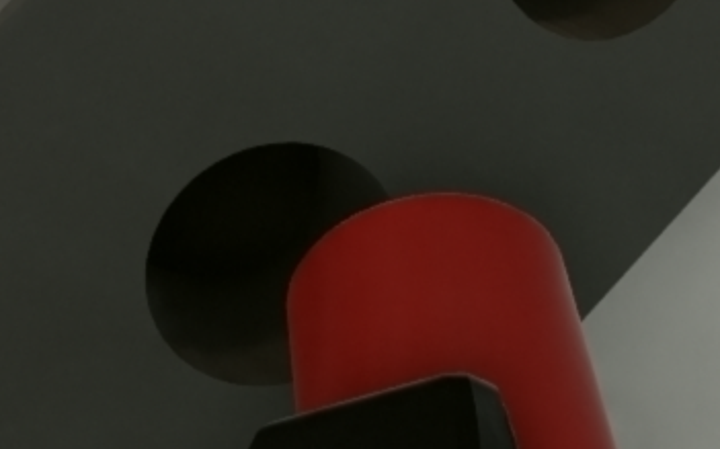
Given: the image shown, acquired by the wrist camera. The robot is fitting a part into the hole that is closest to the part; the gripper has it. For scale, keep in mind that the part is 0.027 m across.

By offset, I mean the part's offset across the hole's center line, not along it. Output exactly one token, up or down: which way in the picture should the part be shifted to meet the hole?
down

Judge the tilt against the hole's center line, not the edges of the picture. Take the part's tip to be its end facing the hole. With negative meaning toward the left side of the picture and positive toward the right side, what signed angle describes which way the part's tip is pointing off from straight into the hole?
+12°

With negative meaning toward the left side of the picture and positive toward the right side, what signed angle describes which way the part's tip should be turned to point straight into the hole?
-12°

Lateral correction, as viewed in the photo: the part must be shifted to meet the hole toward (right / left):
Left

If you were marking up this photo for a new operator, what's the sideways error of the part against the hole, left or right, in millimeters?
Right, 9.9 mm

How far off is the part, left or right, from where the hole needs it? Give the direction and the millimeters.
9.9 mm right

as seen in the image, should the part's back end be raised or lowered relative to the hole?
it should be raised.

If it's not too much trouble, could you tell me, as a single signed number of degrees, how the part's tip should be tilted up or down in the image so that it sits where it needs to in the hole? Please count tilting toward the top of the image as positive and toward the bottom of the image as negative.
-24°

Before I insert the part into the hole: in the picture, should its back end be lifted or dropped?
Lifted
